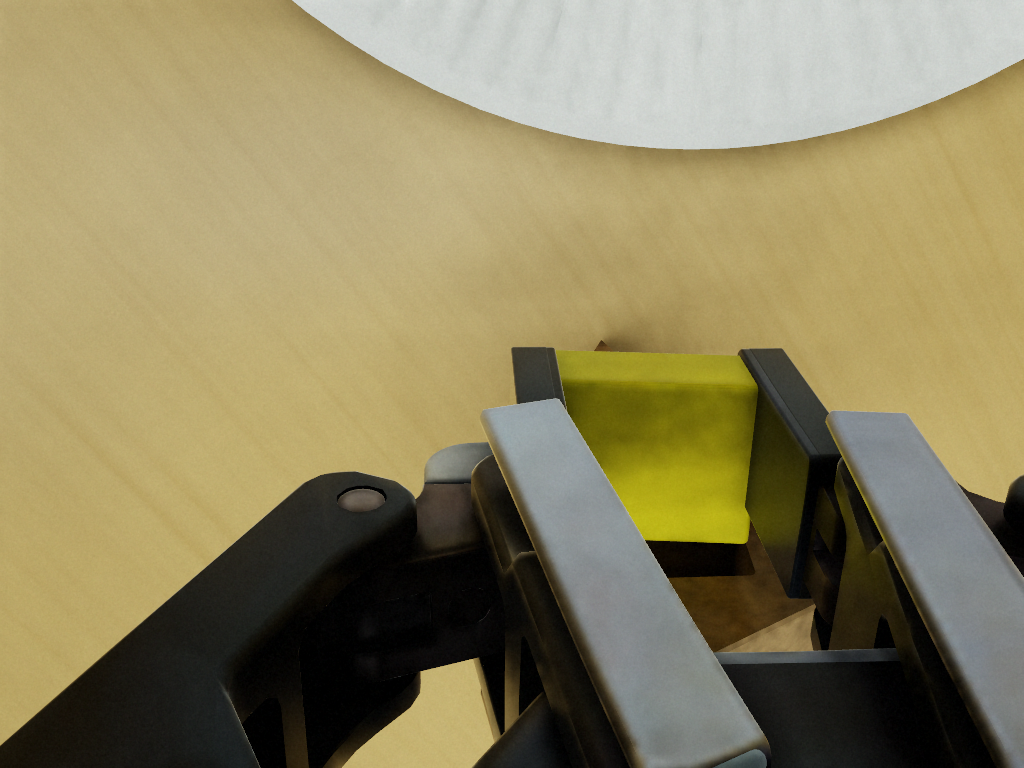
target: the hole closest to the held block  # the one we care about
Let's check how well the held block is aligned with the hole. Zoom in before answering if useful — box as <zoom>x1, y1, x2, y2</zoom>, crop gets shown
<zoom>490, 230, 900, 640</zoom>
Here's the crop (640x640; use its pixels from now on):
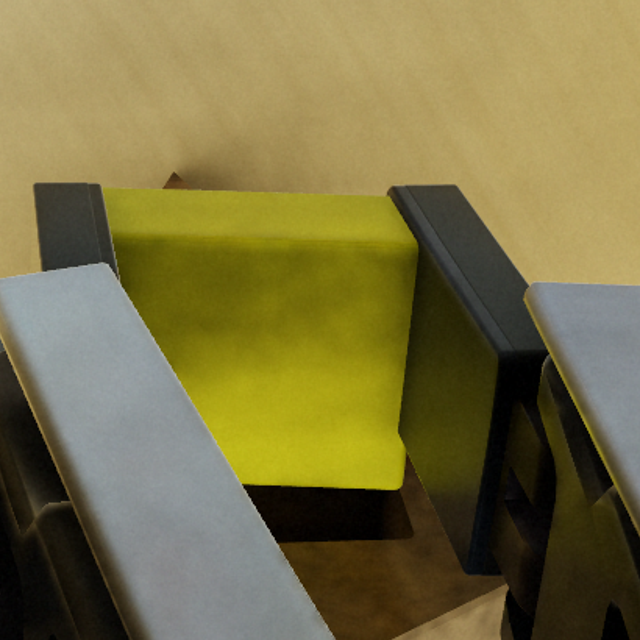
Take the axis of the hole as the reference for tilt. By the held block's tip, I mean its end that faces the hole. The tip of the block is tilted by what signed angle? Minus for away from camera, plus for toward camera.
+5°
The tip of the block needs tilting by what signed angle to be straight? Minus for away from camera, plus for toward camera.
-5°
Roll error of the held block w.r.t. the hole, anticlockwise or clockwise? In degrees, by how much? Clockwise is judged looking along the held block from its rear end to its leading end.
4° clockwise
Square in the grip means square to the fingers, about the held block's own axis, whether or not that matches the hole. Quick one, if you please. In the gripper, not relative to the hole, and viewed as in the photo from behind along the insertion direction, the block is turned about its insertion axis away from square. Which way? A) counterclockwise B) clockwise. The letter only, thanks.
B
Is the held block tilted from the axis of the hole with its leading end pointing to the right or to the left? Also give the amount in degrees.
1° left
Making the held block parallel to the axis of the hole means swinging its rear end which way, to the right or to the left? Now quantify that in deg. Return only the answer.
1° left
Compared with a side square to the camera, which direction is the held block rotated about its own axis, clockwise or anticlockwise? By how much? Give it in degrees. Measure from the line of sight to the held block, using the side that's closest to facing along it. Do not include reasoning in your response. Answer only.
6° anticlockwise
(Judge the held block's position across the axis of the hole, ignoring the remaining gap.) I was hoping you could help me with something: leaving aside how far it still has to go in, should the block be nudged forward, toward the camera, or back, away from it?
forward
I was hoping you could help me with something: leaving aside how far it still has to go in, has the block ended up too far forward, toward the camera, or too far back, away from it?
back
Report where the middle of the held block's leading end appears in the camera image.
(237, 454)
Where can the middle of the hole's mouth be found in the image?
(242, 501)
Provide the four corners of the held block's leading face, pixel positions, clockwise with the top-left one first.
(84, 418), (385, 429), (403, 493), (81, 481)
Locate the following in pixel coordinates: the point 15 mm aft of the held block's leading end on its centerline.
(247, 324)
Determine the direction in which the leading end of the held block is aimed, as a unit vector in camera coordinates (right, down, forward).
[-0.01, 0.91, 0.41]
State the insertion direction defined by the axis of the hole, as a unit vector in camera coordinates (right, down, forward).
[0.02, 0.88, 0.48]
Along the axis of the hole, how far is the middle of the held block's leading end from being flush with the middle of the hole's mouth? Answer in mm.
5 mm
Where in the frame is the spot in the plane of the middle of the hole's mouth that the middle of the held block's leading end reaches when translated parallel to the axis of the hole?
(236, 496)
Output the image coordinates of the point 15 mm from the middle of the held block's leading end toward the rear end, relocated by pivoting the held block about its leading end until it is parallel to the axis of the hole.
(243, 330)
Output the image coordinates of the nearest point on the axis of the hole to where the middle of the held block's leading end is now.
(244, 459)
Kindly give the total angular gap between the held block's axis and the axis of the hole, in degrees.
5
